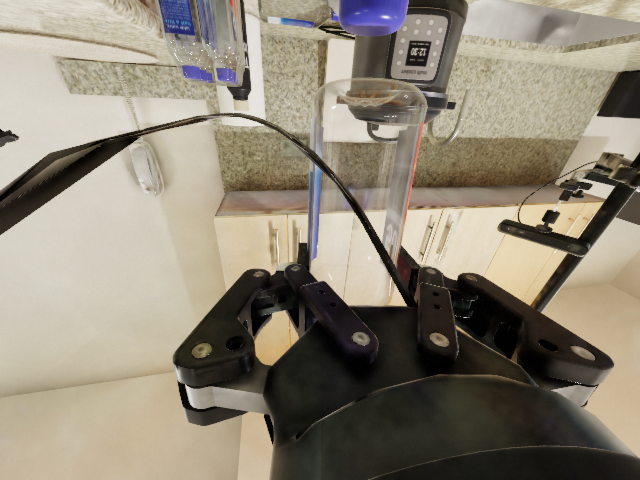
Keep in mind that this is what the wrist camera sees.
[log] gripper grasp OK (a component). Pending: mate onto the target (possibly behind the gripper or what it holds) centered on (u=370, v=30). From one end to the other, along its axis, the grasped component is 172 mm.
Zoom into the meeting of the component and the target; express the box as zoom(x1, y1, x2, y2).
zoom(200, 0, 500, 300)
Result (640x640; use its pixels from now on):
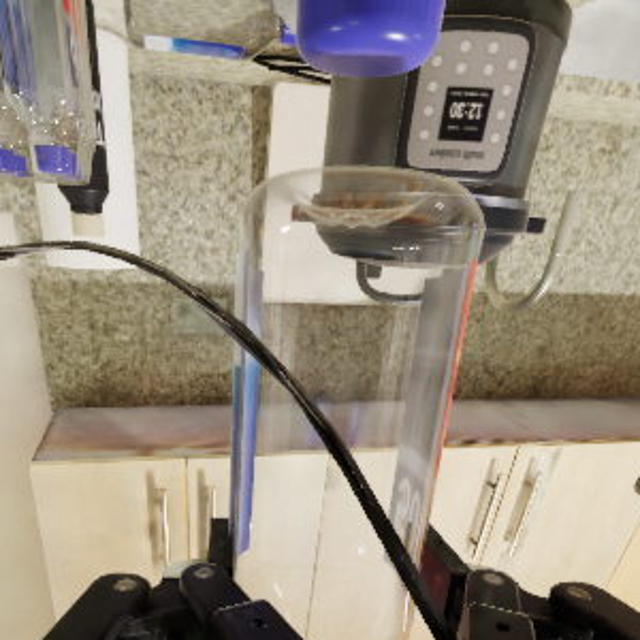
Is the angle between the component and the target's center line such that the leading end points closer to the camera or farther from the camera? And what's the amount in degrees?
10 degrees farther
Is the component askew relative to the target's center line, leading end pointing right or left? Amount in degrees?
1 degree left
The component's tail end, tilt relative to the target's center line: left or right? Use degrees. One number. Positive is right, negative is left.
1
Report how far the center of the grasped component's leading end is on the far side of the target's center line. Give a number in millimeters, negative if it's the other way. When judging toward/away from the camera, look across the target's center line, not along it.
13.2
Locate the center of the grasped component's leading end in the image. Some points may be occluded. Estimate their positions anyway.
x=357, y=191
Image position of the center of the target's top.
x=362, y=64
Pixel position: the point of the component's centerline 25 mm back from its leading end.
x=346, y=293
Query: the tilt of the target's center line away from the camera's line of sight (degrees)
78
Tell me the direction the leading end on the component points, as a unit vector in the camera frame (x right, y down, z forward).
[0.05, -0.94, -0.35]
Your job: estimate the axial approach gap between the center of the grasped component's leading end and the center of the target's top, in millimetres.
22.9
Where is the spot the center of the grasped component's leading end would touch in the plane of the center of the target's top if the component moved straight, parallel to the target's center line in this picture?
x=371, y=80
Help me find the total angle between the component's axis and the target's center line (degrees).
10
